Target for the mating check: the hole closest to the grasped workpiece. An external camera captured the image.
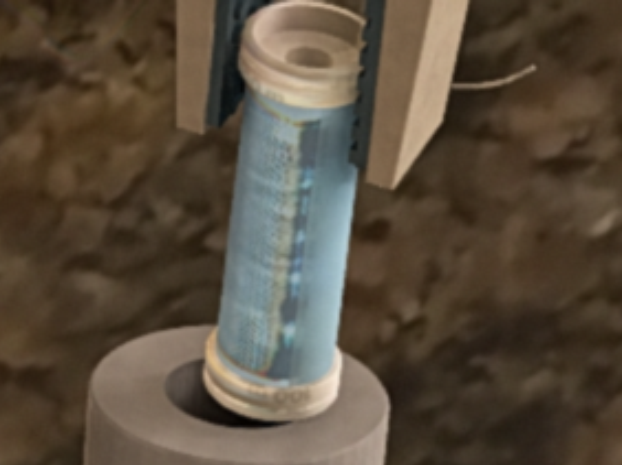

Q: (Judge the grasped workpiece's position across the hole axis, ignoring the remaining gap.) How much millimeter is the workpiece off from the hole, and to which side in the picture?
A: 4 mm to the right
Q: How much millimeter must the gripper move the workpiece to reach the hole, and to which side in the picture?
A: 4 mm to the left
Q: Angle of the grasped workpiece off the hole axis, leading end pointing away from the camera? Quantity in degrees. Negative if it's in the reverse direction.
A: 8
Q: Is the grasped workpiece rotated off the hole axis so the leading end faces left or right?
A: Left
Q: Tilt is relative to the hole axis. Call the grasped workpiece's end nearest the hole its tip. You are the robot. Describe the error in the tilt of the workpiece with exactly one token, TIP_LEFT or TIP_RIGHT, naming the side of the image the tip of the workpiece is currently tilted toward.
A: TIP_LEFT
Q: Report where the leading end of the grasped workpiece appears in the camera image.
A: [269, 384]
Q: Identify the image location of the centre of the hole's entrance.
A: [239, 392]
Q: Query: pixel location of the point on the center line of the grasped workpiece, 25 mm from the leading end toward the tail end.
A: [286, 245]
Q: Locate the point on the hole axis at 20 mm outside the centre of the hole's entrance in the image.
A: [249, 272]
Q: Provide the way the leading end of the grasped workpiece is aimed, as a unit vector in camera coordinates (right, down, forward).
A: [-0.07, 0.79, 0.61]
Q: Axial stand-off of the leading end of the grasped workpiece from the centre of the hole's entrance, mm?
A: 1 mm
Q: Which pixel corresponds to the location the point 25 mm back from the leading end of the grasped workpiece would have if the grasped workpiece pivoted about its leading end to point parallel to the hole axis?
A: [282, 234]
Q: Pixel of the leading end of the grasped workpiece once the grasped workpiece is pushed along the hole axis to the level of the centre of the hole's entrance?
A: [269, 393]
